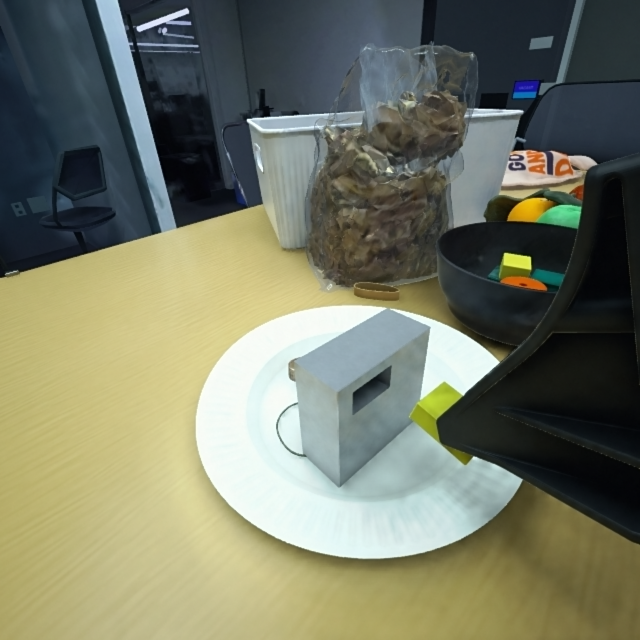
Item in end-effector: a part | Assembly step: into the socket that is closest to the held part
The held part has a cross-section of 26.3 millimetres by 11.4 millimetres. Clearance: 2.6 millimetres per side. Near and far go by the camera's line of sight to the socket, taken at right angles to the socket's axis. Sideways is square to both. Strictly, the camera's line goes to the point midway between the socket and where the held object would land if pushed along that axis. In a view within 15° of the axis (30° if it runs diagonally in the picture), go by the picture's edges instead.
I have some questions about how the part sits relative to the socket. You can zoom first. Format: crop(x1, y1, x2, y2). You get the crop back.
crop(320, 330, 450, 460)
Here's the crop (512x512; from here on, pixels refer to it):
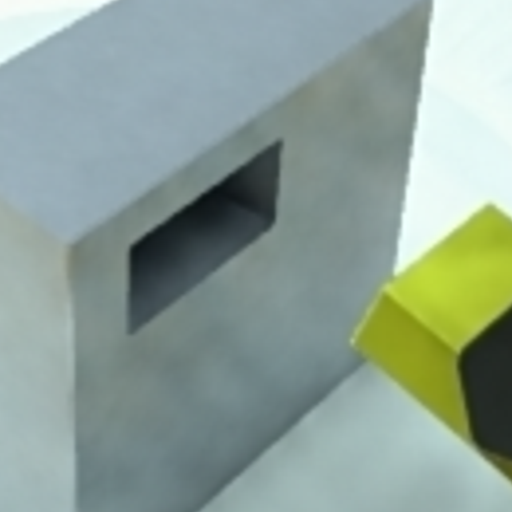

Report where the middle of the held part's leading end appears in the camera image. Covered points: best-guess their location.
(420, 268)

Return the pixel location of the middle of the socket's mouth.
(206, 235)

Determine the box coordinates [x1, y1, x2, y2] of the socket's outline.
[127, 136, 282, 338]

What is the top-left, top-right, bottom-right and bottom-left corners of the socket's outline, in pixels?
(128, 246), (282, 136), (275, 225), (127, 338)

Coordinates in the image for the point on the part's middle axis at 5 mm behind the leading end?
(453, 295)

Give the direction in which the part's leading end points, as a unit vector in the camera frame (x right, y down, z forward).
[-0.67, -0.56, 0.49]

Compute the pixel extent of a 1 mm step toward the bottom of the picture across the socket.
7.3

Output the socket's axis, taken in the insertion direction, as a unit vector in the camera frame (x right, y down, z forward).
[-0.67, -0.37, 0.64]

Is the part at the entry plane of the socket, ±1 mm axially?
No

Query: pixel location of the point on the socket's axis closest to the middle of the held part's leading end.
(373, 341)

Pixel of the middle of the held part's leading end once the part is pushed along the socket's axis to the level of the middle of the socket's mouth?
(251, 169)

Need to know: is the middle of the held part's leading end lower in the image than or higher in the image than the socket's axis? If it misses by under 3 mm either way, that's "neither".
Higher

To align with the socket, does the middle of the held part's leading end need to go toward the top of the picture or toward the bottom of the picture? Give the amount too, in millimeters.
11.0 mm down

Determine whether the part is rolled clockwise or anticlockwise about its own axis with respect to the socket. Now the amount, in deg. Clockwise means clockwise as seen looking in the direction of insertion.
7.5° clockwise

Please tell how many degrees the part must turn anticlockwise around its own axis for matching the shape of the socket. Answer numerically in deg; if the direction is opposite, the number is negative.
7.5

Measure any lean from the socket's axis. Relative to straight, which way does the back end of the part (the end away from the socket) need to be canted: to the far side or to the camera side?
Camera side

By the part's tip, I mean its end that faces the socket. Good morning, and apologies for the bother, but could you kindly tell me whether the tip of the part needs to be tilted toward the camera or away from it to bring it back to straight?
Away

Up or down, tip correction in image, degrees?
Down 9.0°

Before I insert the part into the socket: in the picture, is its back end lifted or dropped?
Dropped
